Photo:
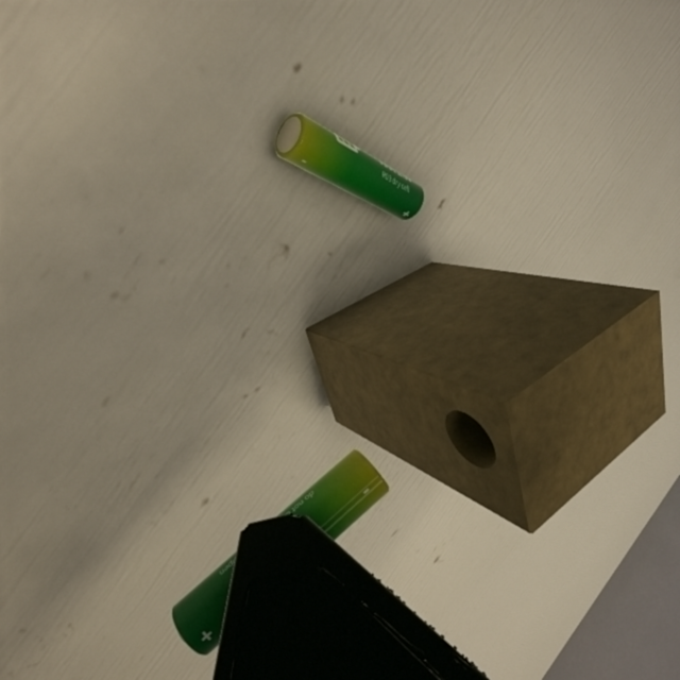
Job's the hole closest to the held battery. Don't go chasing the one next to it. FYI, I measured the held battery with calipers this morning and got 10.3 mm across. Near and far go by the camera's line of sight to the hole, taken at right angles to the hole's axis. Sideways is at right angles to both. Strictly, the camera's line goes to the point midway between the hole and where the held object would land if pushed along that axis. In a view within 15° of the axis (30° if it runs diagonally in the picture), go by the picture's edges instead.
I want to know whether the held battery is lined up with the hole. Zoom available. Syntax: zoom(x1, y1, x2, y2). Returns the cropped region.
zoom(270, 290, 570, 590)
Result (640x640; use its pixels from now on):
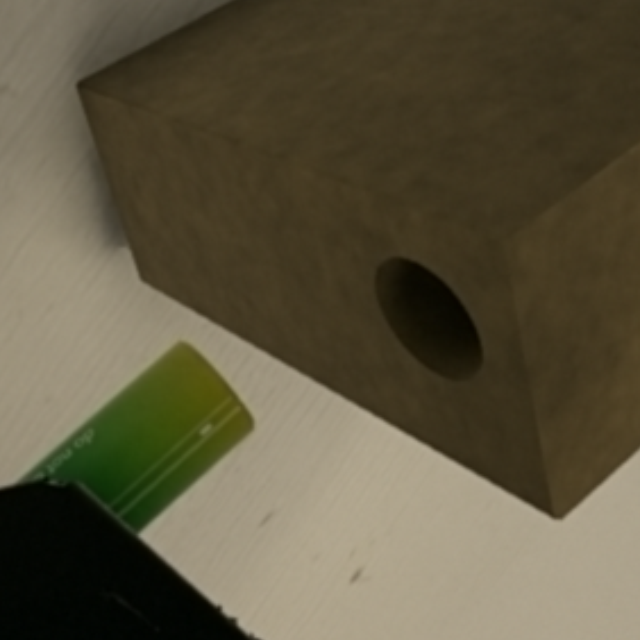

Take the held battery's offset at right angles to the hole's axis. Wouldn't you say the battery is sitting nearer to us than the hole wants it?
No

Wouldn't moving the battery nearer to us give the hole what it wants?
Yes

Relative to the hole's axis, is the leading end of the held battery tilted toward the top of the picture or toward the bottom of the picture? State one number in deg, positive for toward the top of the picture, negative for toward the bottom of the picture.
5.9

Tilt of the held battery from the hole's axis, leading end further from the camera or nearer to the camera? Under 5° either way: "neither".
Nearer

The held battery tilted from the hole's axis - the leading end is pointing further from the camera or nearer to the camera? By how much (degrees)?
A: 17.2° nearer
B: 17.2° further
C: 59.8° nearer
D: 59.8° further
A

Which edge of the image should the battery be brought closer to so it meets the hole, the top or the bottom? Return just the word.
bottom
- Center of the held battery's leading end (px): [221, 379]
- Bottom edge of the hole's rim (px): [471, 379]
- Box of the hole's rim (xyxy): [375, 256, 482, 381]
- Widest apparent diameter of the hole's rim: 148 px
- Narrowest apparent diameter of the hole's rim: 73 px
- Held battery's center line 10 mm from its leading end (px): [135, 455]
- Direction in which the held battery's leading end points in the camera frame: [0.76, -0.63, 0.18]
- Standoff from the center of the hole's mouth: 20 mm
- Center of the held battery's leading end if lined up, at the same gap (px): [267, 437]
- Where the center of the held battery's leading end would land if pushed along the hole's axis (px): [379, 268]
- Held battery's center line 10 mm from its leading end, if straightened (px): [131, 442]
